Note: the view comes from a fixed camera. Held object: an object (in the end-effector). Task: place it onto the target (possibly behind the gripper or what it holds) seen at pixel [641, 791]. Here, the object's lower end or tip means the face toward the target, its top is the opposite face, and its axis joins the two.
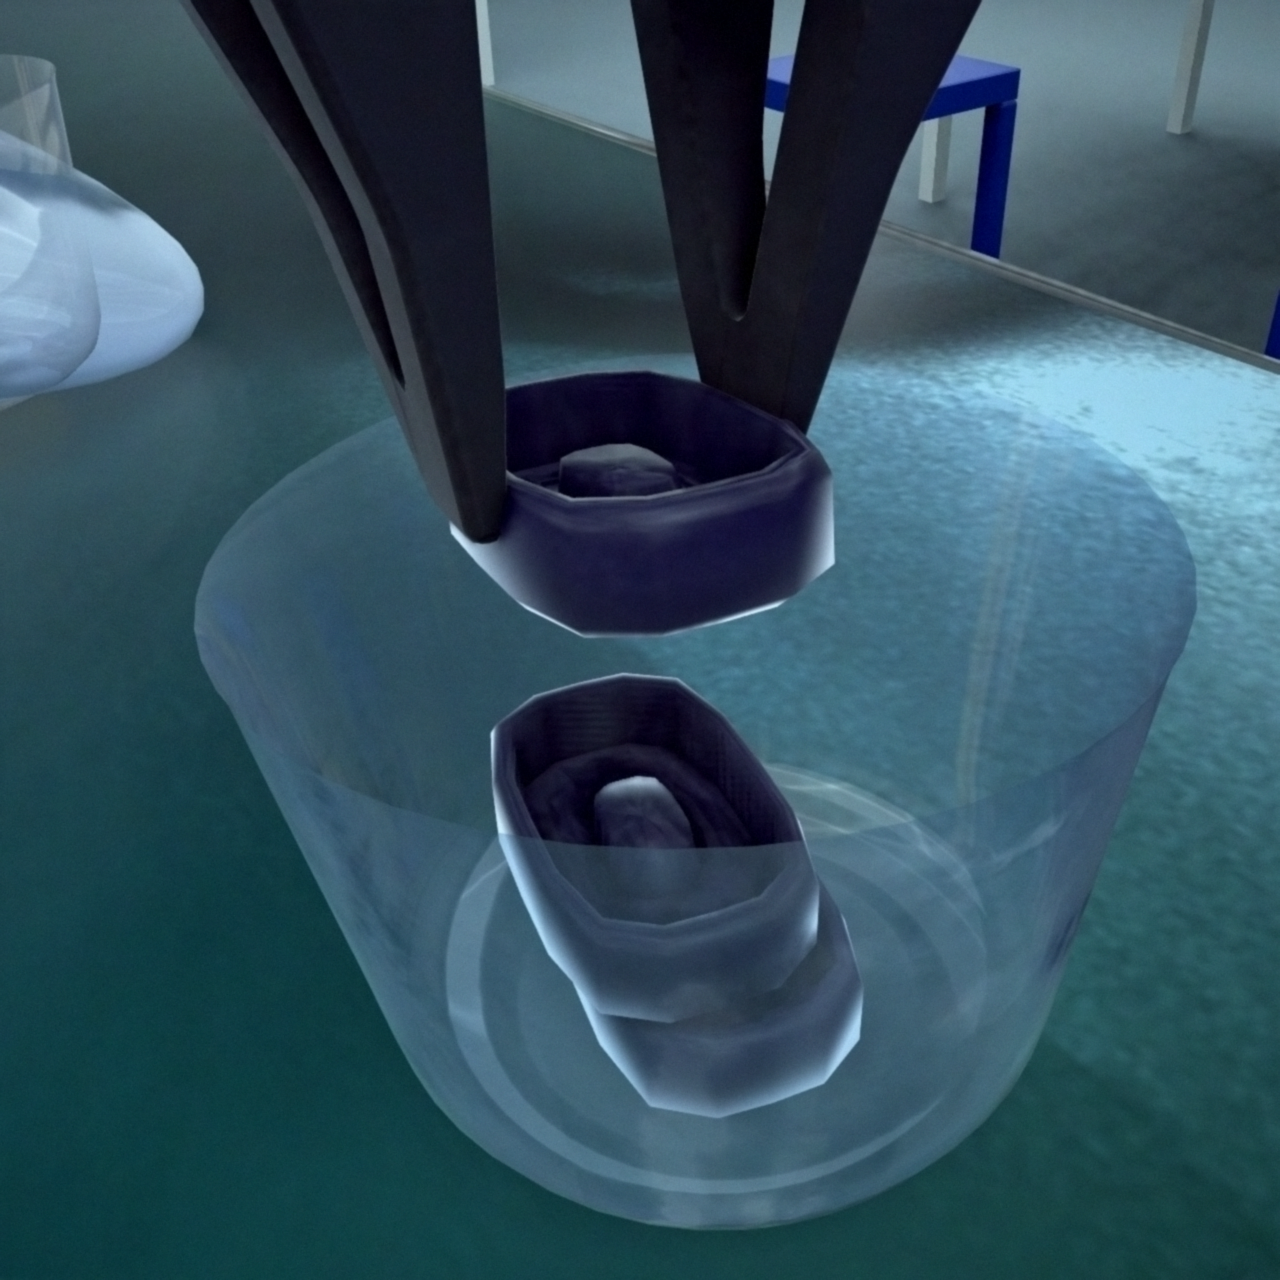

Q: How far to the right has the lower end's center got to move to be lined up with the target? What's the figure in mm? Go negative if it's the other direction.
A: 0.5

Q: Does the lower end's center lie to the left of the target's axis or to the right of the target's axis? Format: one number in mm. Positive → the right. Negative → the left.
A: -0.5

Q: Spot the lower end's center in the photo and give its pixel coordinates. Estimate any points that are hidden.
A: (625, 547)

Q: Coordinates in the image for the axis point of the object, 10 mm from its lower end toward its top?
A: (616, 456)

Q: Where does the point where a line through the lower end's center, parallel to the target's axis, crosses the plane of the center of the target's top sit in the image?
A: (637, 789)

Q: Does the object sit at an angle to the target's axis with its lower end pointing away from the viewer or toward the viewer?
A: Toward
